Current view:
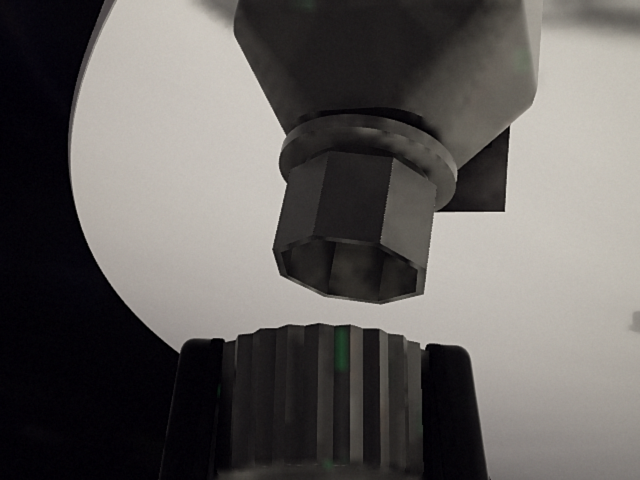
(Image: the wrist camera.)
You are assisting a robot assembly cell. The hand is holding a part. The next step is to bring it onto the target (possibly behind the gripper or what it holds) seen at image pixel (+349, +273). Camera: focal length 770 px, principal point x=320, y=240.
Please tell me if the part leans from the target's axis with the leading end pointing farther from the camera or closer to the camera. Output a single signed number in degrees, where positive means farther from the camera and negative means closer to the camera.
1
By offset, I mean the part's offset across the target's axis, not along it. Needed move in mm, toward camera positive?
-4.7 mm
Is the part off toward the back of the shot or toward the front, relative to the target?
Toward the front
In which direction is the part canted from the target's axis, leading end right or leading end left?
left
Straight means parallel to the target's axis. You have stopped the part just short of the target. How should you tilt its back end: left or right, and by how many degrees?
Left, 9°
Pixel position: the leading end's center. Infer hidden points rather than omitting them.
x=323, y=360
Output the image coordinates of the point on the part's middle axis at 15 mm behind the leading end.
x=321, y=458
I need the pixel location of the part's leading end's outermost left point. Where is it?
x=216, y=357
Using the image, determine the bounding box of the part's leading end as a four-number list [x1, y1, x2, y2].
[216, 322, 430, 389]
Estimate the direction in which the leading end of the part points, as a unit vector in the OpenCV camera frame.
[0.02, -0.89, 0.45]
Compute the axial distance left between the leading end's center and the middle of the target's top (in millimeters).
17.2 mm
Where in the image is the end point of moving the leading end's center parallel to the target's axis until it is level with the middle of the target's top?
x=341, y=260
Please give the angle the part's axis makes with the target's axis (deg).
9 degrees
